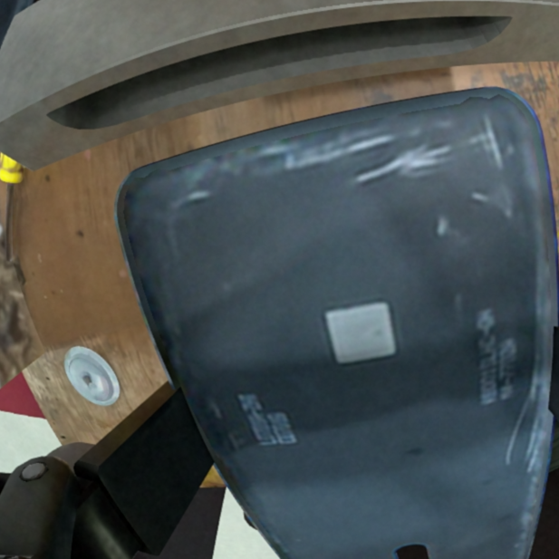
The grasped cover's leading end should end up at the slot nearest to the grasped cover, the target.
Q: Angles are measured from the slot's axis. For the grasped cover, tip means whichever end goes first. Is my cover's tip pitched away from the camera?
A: No.
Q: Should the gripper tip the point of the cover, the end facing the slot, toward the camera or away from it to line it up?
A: Away from it
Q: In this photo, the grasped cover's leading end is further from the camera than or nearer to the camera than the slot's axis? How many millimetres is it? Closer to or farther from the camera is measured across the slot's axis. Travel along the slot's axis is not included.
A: further, 5.1 mm
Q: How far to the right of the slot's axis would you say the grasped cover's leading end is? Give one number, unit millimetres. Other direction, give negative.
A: 2.3
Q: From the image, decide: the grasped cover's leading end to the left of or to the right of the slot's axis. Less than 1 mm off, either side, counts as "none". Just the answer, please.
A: right
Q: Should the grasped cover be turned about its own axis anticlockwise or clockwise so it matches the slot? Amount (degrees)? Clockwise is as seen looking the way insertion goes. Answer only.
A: clockwise, 9 degrees
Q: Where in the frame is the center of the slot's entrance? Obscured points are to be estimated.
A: [276, 59]
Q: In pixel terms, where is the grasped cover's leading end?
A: [303, 122]
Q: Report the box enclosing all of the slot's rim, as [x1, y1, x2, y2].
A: [51, 15, 512, 127]
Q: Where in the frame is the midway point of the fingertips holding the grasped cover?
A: [371, 384]
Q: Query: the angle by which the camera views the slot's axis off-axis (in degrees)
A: 49 degrees
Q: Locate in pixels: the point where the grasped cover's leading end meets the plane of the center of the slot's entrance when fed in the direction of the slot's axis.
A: [293, 75]
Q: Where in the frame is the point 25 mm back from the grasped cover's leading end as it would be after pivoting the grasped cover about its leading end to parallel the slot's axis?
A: [338, 275]
